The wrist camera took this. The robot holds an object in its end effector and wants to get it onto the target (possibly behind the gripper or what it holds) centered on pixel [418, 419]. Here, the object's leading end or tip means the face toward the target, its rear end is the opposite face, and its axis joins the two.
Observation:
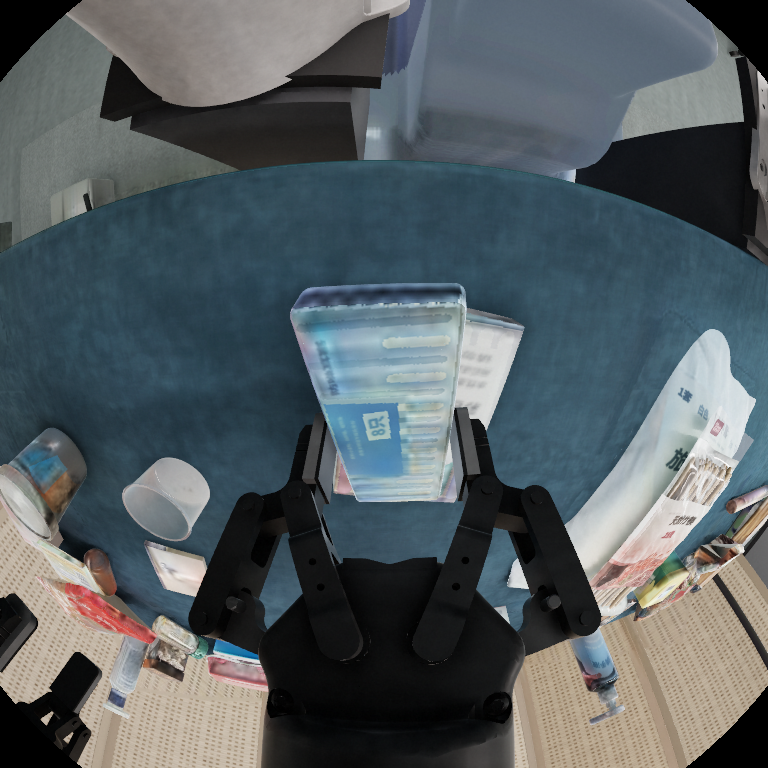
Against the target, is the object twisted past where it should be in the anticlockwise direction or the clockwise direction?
anticlockwise
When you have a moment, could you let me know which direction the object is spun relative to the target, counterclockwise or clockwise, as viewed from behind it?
Counterclockwise
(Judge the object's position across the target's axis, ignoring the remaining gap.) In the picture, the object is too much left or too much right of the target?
Too much left
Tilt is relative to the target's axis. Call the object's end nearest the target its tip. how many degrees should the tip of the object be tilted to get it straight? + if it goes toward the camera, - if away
-21.3°
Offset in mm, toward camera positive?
24.8 mm
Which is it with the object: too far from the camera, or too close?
Too close to the camera, 24.8 mm.
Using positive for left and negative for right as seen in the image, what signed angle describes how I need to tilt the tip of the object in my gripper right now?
7.1°
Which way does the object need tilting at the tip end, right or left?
Left
